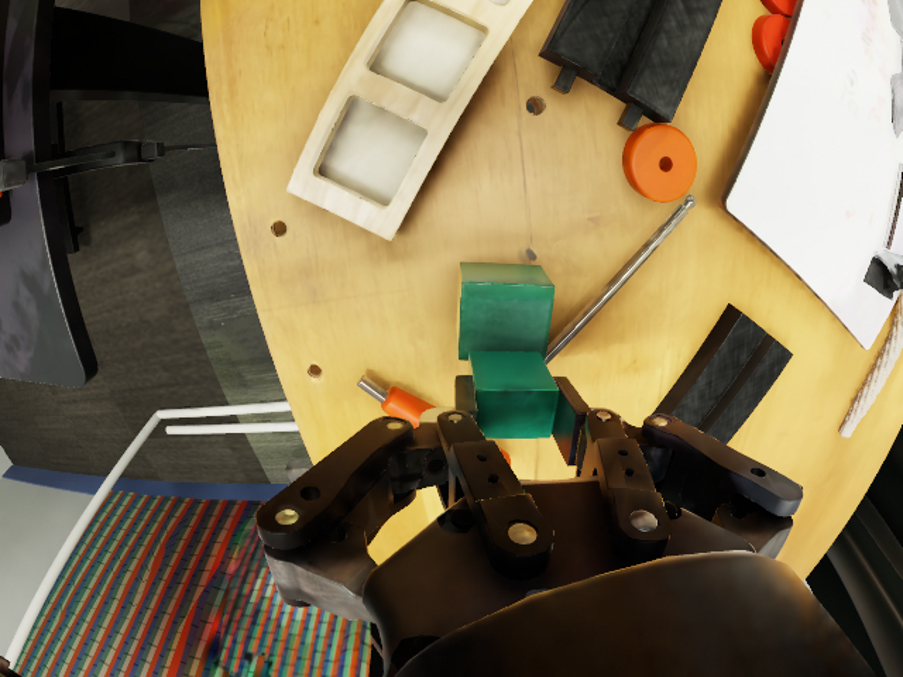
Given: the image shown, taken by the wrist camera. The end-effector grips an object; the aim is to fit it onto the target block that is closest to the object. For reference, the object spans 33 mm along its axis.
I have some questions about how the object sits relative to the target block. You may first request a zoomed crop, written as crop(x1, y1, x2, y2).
crop(360, 220, 620, 480)
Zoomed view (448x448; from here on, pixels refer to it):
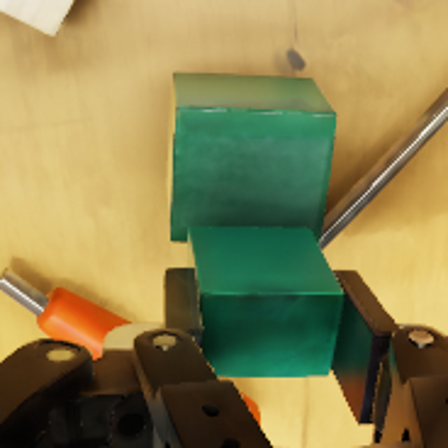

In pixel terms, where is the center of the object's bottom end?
[246, 265]

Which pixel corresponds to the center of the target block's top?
[252, 180]

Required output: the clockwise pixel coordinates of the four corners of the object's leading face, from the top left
[187, 224], [310, 226], [300, 302], [184, 301]

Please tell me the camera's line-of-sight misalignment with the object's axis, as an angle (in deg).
32

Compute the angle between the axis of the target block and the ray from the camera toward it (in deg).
25

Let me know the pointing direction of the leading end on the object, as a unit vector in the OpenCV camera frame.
[0.00, -0.45, 0.89]

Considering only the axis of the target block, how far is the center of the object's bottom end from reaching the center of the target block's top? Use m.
0.0004 m

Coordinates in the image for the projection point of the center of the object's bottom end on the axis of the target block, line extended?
[252, 181]

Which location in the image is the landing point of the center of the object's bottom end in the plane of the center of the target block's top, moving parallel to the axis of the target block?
[246, 264]

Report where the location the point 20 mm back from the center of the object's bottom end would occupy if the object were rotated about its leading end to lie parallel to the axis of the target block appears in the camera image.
[255, 308]

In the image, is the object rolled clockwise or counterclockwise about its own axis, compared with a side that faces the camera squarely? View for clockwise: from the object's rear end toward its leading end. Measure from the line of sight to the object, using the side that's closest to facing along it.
clockwise

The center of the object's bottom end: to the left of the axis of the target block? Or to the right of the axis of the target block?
left

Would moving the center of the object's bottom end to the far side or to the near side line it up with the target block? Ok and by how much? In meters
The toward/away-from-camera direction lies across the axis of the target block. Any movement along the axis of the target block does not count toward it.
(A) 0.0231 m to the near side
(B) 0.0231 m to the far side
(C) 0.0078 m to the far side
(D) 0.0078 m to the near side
A

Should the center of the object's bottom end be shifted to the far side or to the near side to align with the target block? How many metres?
0.0231 m to the near side

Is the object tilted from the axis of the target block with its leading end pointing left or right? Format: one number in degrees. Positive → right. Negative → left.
0

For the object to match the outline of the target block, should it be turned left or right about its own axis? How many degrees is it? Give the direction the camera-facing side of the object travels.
1° right
